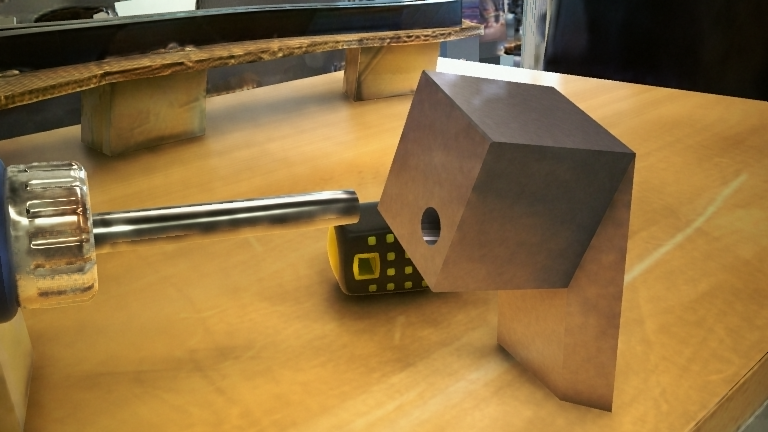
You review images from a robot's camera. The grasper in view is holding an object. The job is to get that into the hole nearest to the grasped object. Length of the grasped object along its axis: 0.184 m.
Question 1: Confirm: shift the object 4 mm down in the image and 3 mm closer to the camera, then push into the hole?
Not yet. Swing the object's back end 6 degrees up in the image and 4 degrees closer to the camera, pivoting on its leading end. Then make that move, and slide it straight in.
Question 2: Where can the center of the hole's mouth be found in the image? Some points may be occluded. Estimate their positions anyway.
[430, 226]
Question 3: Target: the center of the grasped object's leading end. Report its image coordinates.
[353, 206]
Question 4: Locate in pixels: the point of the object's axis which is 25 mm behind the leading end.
[246, 215]
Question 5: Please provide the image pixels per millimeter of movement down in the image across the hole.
4.2
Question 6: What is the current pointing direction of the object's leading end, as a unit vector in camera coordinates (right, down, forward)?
[0.91, -0.09, 0.40]
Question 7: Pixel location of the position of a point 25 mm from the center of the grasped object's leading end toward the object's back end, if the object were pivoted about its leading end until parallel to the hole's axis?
[248, 202]
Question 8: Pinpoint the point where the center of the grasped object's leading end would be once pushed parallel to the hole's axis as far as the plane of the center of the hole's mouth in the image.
[423, 208]
